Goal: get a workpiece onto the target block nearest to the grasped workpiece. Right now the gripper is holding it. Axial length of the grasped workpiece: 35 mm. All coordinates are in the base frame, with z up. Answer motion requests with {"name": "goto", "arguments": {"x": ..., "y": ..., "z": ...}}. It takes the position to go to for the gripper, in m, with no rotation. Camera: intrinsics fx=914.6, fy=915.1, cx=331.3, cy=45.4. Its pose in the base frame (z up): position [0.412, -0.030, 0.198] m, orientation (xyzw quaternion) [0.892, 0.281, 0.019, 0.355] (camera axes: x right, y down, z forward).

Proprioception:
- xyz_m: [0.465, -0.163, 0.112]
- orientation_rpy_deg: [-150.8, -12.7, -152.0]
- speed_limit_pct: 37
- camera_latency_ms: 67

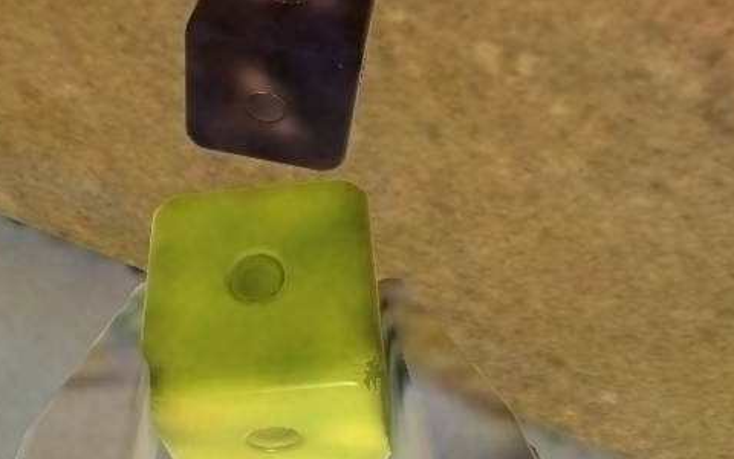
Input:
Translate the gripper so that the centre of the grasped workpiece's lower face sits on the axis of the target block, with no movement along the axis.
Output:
{"name": "goto", "arguments": {"x": 0.458, "y": -0.167, "z": 0.112}}
